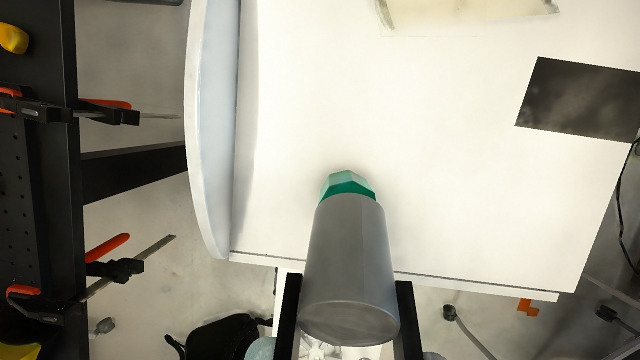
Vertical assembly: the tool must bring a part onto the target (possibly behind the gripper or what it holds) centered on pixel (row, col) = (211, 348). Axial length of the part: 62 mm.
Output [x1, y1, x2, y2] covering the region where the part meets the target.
[230, 150, 440, 360]
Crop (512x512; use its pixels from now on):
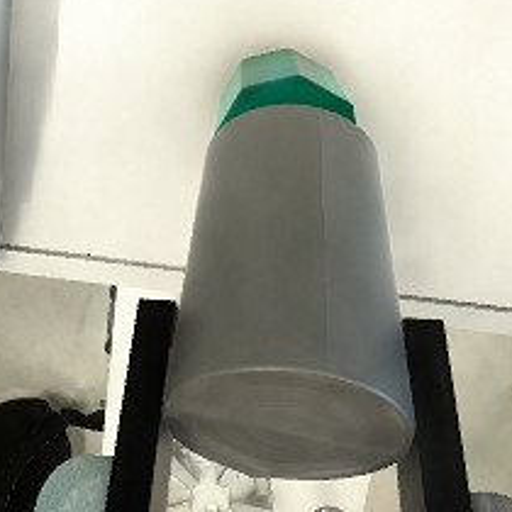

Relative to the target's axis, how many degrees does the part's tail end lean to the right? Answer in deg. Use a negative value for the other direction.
-9.0

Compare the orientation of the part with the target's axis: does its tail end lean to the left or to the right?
Left

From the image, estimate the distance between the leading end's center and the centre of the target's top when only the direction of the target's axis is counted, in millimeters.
13

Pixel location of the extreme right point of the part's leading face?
(379, 161)

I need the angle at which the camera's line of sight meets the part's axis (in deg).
46.7

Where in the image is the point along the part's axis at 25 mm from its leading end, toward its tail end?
(289, 251)

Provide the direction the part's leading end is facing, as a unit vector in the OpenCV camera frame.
[0.11, -0.62, 0.78]

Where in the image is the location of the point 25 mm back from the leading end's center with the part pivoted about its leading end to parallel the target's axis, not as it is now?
(299, 210)

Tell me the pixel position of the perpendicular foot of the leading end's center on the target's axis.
(291, 167)

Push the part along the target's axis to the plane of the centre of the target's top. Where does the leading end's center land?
(287, 149)

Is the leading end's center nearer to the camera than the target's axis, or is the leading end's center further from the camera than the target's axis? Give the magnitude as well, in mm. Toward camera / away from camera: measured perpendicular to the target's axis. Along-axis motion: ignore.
0 mm

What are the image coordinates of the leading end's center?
(291, 166)

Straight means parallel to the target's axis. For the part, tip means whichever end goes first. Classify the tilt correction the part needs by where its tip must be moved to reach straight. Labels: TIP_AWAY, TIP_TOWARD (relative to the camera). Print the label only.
TIP_AWAY

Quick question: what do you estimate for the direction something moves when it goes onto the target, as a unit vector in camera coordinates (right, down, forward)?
[0.04, -0.22, 0.97]

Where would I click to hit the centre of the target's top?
(288, 149)

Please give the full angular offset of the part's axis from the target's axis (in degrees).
25.7
